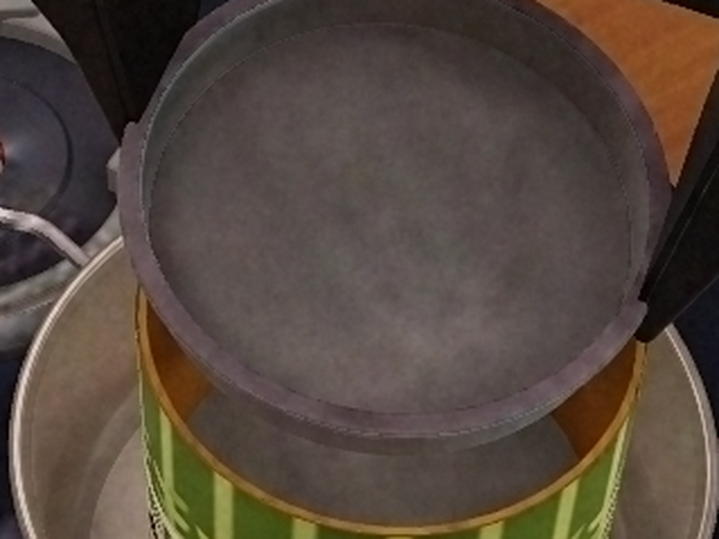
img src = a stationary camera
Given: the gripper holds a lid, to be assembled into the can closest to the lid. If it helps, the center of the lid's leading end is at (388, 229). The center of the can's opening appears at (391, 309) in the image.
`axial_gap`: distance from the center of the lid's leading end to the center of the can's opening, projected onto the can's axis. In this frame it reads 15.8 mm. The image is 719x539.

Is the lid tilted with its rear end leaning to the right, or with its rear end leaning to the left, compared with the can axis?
Right
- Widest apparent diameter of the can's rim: 491 px
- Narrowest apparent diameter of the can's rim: 401 px
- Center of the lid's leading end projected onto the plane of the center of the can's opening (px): (381, 307)
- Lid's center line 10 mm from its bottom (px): (395, 184)
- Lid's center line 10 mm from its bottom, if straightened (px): (393, 177)
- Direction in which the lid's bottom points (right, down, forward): [-0.02, 0.59, 0.80]
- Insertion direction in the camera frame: [-0.01, 0.68, 0.73]
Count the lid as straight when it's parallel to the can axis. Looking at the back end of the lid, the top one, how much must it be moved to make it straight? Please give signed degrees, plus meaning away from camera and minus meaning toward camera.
+6.1°
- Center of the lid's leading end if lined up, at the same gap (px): (398, 231)
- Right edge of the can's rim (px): (638, 334)
